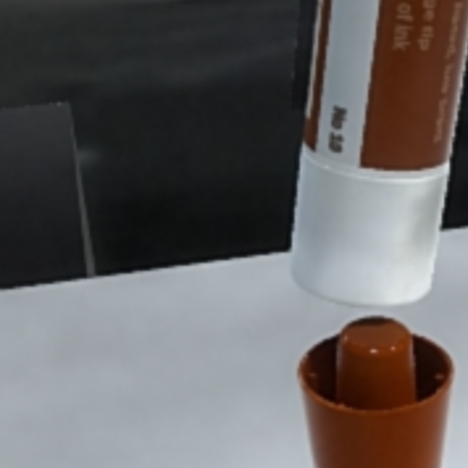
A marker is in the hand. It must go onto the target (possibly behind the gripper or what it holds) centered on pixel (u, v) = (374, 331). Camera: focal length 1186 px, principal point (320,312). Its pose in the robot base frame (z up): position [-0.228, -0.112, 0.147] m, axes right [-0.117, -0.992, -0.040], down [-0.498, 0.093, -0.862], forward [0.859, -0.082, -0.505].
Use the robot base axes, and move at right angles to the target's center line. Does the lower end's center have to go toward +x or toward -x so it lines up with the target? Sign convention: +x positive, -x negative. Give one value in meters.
-0.009

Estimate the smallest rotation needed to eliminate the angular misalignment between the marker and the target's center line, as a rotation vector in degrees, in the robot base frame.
[-9, -3, 0]

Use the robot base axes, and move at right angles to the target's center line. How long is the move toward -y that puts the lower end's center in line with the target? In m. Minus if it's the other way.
0.000

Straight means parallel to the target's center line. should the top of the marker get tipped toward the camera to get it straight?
yes

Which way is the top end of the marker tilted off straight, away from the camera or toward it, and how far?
Away from the camera, 5 degrees

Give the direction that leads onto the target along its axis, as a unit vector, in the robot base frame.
[0.00, 0.00, -1.00]

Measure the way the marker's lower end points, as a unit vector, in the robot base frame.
[-0.06, 0.15, -0.99]

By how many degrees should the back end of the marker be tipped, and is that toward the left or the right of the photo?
8°, toward the left.

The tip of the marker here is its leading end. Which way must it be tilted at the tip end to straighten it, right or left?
right

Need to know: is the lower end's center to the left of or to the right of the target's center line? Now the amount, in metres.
Left, 0.002 m

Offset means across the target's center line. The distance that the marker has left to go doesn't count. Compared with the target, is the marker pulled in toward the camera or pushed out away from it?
Pushed out

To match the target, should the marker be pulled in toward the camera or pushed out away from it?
Pulled in
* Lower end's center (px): (359,278)
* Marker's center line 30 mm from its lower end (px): (390,39)
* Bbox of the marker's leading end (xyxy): [289, 250, 429, 309]
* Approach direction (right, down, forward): [0.04, 0.86, 0.50]
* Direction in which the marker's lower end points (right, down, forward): [-0.10, 0.89, 0.43]
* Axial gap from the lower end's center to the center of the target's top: 0.003 m
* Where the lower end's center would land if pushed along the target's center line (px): (360,296)
